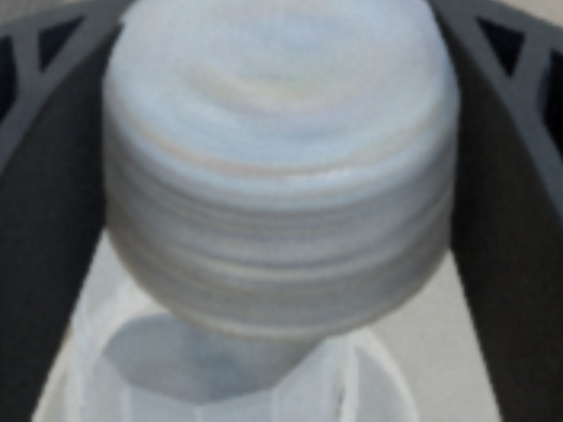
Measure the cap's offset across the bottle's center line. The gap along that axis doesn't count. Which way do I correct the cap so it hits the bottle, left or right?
left
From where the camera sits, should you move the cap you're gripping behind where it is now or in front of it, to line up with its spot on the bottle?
Behind
